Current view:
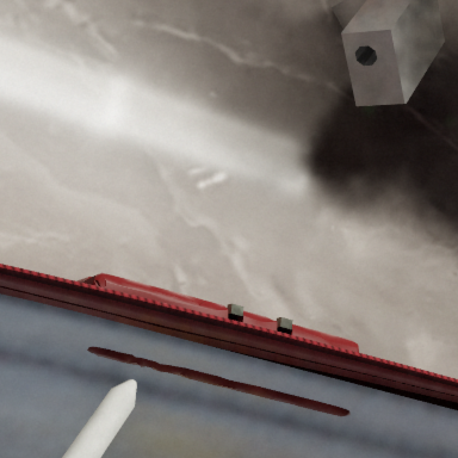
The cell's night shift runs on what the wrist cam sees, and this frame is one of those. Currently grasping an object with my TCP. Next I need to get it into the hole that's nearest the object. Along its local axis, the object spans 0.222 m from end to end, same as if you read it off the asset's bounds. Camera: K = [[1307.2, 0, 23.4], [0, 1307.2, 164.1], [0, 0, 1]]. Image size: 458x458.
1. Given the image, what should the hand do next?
Tilt the object's tail end 5° to the left and 10° toward the bottom of the picture, pivoting on its leading end. Move the object 3.0 mm to the left and 5.7 mm toward the bottom of the picture. Then slide it straight in.
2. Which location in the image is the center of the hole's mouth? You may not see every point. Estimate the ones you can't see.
(366,55)
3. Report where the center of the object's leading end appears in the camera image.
(132,382)
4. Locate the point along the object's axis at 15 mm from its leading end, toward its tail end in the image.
(108,418)
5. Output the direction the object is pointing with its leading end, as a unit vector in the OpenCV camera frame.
[0.40, -0.34, 0.85]
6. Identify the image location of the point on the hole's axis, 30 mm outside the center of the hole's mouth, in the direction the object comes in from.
(337,95)
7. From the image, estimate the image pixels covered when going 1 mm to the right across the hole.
3.2
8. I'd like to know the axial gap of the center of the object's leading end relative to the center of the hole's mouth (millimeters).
183.5 mm
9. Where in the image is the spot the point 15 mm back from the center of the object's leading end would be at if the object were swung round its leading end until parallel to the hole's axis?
(101,426)
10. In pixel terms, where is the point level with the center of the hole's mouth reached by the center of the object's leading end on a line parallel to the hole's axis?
(377,41)
